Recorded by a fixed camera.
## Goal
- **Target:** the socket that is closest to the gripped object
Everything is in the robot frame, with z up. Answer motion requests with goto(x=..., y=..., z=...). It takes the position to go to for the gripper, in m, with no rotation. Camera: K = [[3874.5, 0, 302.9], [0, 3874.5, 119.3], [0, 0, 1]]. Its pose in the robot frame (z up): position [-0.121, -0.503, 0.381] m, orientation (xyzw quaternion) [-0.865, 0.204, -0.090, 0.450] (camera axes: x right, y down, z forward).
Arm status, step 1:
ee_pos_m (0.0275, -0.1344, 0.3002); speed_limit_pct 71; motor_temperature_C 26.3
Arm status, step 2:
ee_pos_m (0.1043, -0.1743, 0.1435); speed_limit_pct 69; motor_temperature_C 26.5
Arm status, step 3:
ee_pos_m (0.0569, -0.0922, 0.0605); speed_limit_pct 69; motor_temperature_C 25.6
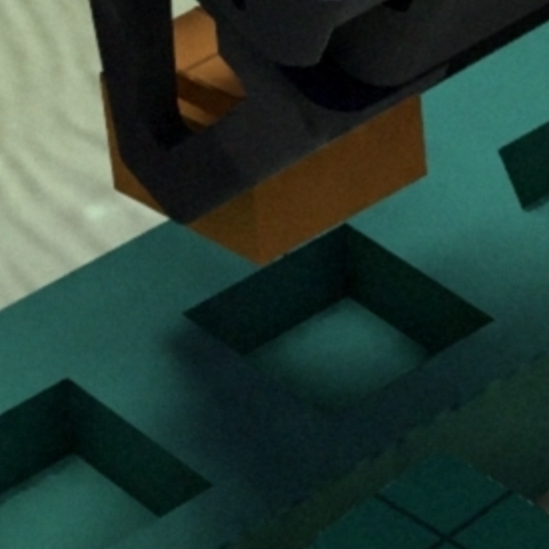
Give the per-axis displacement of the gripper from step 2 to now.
(-0.0474, 0.0821, -0.0830)

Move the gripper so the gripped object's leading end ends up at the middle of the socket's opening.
goto(x=0.0675, y=-0.0908, z=0.0314)
